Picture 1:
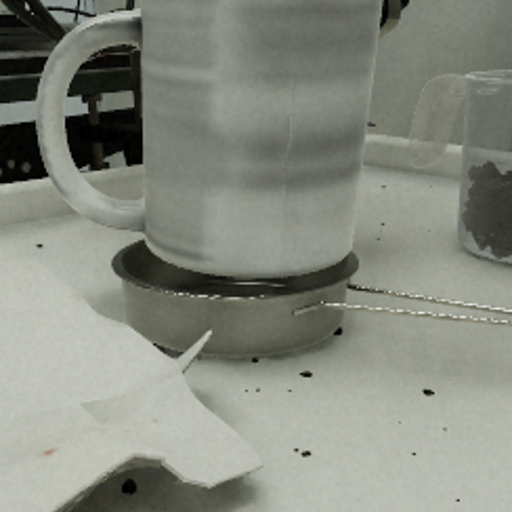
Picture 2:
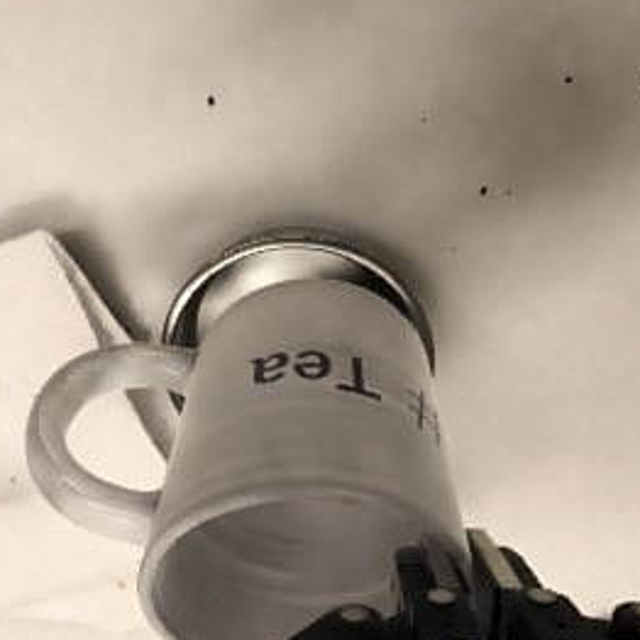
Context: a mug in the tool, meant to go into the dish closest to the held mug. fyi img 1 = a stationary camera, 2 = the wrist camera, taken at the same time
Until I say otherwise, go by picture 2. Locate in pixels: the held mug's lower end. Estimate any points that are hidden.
(312, 384)
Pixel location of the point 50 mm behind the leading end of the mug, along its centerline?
(310, 481)
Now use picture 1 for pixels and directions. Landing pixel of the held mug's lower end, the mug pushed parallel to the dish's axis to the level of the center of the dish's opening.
(247, 256)
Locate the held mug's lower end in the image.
(247, 241)
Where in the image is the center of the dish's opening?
(233, 256)
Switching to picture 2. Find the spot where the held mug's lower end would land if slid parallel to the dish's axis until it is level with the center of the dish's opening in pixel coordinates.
(312, 376)
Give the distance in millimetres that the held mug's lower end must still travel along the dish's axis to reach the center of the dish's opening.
5.7 mm
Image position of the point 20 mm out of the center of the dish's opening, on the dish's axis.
(295, 404)
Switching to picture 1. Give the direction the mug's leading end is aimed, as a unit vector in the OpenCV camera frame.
[0.00, 0.86, 0.51]
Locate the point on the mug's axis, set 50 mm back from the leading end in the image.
(254, 108)
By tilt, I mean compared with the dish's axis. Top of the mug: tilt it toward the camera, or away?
Away
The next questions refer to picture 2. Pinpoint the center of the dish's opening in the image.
(298, 374)
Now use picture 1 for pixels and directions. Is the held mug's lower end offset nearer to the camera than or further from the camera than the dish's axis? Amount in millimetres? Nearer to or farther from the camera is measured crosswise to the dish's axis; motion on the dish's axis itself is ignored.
further, 1.1 mm
